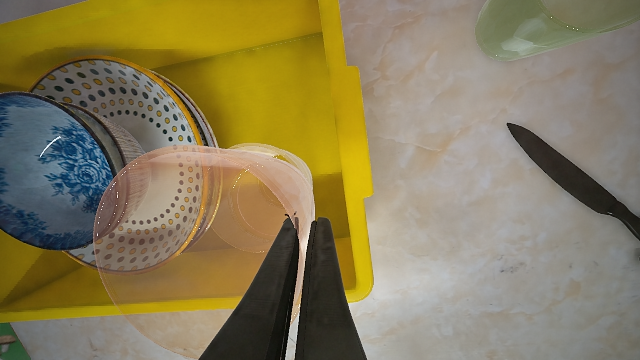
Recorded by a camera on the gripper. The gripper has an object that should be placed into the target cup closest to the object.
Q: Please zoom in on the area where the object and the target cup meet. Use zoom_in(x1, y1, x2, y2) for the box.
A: zoom_in(140, 70, 380, 310)
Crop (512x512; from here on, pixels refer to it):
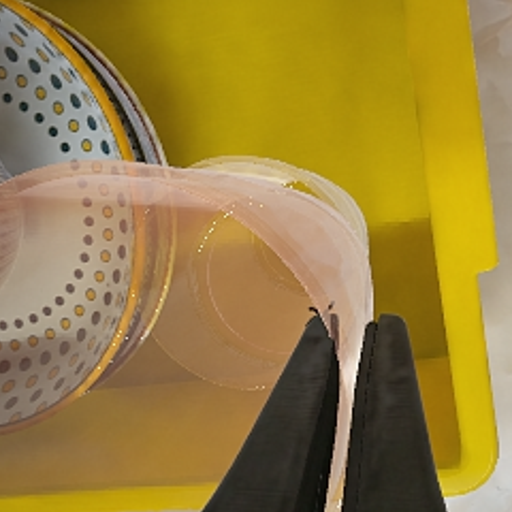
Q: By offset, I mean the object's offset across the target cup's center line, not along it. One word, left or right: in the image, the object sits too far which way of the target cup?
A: right
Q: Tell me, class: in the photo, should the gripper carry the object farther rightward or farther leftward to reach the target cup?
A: It should carry it farther leftward.
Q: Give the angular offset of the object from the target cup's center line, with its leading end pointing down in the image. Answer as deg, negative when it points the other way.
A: -1
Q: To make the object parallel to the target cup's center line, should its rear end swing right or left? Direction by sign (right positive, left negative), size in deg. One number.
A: 0
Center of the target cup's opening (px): x=241, y=276
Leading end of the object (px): x=281, y=279
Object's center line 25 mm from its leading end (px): x=255, y=300
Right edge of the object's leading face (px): x=372, y=282
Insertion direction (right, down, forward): [0.12, -0.15, 0.98]
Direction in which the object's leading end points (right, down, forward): [0.12, -0.16, 0.98]
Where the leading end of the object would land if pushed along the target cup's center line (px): x=284, y=277
